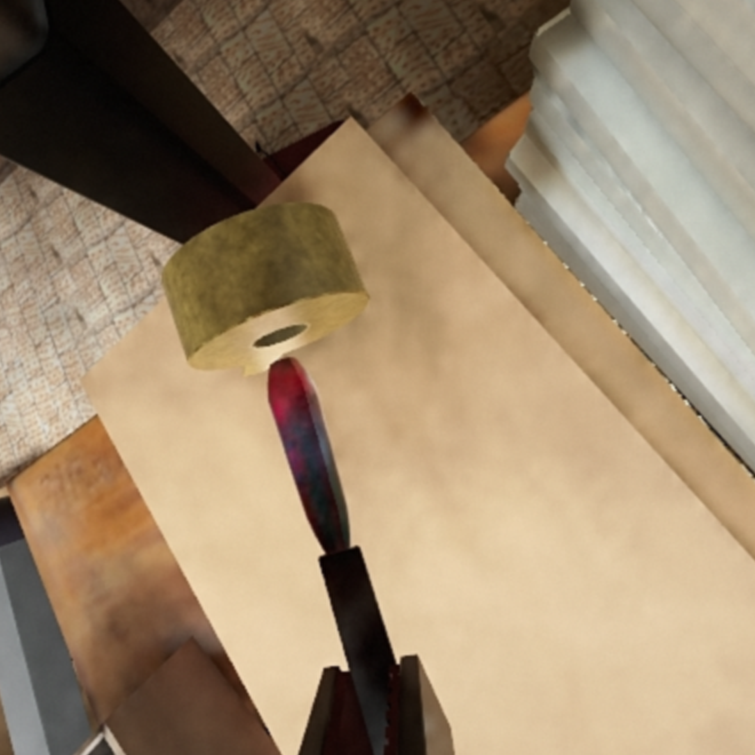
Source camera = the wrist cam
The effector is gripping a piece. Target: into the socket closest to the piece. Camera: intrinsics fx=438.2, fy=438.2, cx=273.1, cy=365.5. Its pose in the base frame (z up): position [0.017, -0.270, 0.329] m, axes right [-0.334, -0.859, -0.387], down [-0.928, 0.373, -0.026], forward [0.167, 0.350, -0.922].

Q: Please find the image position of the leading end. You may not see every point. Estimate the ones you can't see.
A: (283,363)
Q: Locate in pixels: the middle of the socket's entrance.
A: (280,336)
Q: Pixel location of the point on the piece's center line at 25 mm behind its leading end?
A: (304,433)
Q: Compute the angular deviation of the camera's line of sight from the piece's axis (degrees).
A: 71
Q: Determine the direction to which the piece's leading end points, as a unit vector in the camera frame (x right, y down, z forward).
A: [-0.26, -0.91, 0.33]
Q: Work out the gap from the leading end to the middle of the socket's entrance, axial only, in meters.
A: 0.0097
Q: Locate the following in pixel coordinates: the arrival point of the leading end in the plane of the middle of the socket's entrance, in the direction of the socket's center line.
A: (273,337)
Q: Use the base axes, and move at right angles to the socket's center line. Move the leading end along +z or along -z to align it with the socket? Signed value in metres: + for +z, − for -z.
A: -0.0030
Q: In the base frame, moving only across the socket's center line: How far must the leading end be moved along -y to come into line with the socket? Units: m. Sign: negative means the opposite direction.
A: 0.0014
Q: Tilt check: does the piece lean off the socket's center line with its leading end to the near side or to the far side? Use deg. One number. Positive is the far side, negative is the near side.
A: 10
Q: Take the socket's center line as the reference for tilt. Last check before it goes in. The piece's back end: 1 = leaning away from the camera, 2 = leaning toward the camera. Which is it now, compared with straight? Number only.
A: 2
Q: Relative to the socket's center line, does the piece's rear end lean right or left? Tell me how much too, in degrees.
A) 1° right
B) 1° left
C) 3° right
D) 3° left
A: D
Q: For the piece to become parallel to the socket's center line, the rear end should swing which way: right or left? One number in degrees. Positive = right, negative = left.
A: 3
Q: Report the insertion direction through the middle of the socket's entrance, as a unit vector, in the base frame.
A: [1.00, 0.00, 0.00]
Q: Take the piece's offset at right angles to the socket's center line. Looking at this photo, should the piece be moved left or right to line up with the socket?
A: It should be moved right.
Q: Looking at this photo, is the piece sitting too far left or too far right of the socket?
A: It's sitting too far left.
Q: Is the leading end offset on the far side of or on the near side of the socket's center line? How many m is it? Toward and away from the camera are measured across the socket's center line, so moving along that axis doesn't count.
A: Unclear from this view: somewhere between 0.0120 m to the near side and 0.0000 m. I'd look again from closer, or from another side.
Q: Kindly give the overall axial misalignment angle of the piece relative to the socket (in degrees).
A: 10
